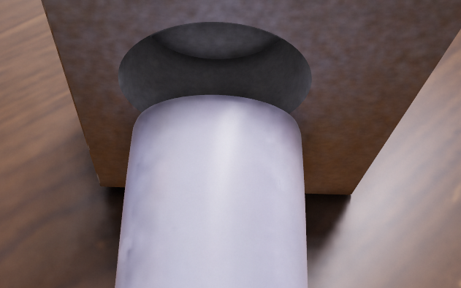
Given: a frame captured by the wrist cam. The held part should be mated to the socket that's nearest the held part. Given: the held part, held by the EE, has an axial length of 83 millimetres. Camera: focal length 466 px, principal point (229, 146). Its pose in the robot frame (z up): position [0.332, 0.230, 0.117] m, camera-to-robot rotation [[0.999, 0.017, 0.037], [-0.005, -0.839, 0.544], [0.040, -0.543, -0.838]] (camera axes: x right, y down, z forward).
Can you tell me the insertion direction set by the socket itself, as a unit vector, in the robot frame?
[0.00, 1.00, 0.00]
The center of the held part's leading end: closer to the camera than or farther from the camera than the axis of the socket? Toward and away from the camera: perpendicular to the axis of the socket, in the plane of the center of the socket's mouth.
farther
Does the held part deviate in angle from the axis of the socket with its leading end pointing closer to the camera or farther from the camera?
closer
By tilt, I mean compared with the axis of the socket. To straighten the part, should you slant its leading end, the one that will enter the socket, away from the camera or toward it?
away
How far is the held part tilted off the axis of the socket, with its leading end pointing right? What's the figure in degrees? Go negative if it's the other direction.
1
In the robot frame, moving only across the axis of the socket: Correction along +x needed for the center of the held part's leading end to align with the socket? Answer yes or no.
no
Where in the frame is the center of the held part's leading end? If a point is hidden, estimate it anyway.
(217, 129)
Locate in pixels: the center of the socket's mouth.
(215, 85)
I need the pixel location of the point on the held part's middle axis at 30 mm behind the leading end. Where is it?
(212, 273)
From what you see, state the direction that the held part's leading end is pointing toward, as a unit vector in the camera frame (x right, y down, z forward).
[0.02, -0.90, 0.43]
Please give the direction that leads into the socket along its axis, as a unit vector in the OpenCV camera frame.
[-0.01, -0.84, 0.54]
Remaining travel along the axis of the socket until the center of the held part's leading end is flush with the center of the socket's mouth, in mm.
3.0 mm
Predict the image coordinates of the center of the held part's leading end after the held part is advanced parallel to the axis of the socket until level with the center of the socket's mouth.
(217, 117)
